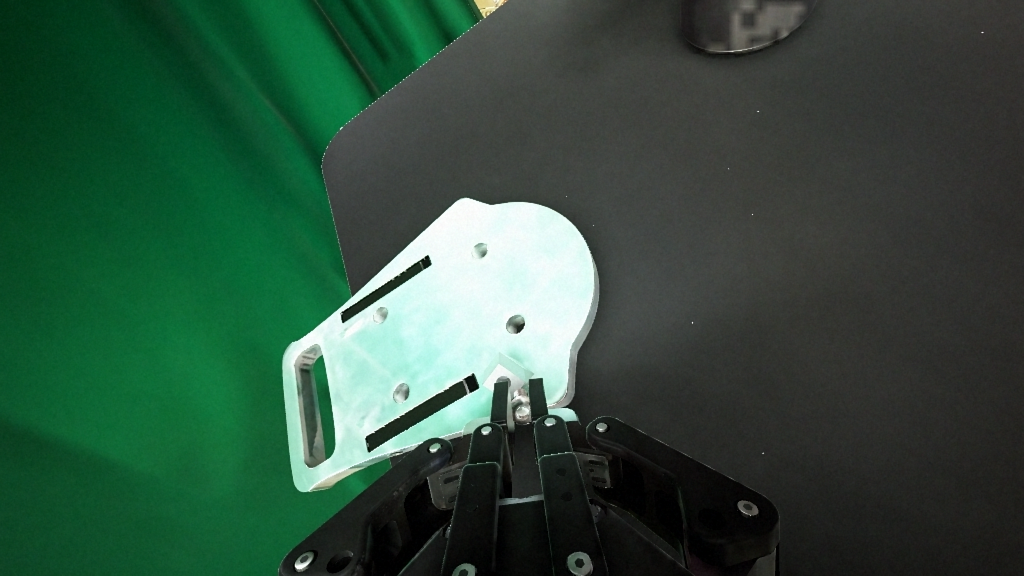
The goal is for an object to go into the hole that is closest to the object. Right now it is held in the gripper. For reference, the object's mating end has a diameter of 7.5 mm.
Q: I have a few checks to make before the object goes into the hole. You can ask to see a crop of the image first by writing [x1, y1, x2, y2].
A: [470, 360, 570, 460]
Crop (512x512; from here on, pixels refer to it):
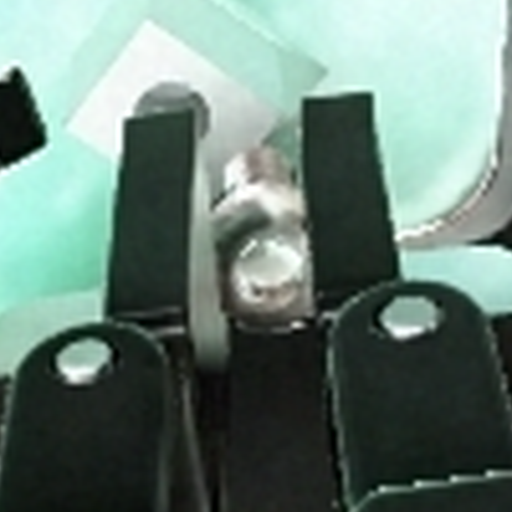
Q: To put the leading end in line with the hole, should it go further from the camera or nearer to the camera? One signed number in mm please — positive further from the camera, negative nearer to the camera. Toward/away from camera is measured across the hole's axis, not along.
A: -7.4
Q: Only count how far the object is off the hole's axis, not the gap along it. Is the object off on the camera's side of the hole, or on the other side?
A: the other side
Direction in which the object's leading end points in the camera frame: [-0.01, -0.07, 1.00]
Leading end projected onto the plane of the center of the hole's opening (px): [260, 177]
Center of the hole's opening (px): [171, 118]
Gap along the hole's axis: 0.7 mm
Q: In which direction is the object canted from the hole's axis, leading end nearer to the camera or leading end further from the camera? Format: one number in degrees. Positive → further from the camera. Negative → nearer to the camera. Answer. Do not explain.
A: +6
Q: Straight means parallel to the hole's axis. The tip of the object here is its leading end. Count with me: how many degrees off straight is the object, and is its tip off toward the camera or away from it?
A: 6 degrees, away from the camera.
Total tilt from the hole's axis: 6 deg
